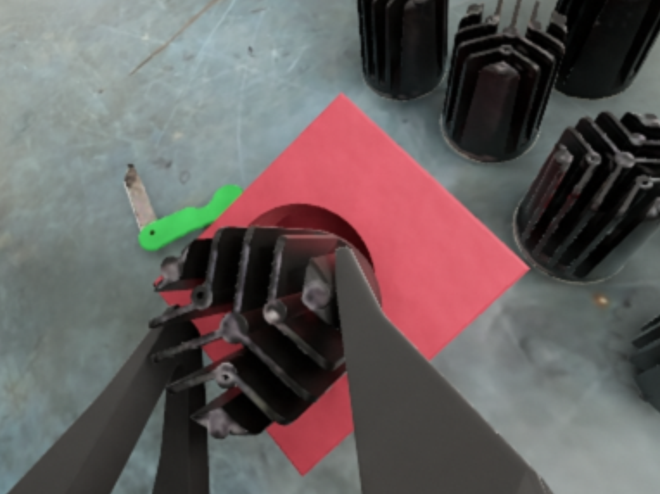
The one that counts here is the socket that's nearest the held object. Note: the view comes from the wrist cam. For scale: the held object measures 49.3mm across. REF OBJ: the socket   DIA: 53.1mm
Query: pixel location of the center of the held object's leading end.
(309, 301)

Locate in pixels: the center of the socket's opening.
(298, 279)

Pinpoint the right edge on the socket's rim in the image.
(375, 281)

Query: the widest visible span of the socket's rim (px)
156 px

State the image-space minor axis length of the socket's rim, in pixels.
146 px

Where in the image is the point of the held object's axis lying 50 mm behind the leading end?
(267, 316)

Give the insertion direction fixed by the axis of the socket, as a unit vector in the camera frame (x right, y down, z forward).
[0.29, 0.14, 0.95]

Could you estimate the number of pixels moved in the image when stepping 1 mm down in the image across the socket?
2.9

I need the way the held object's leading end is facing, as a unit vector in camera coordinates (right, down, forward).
[0.30, 0.20, 0.93]

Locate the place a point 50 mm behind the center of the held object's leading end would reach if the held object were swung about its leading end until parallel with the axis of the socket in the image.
(269, 328)

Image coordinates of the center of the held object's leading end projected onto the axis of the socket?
(297, 279)

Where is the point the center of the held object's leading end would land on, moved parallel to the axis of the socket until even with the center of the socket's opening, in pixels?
(310, 301)

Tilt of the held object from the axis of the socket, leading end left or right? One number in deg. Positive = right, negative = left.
1

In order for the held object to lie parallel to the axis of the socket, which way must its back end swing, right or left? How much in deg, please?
right, 1°

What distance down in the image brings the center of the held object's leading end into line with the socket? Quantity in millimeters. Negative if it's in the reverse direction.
-7.3

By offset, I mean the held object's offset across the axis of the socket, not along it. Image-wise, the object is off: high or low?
Low

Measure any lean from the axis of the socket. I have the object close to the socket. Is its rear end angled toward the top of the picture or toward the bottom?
Top

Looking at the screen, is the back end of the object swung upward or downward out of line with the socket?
upward
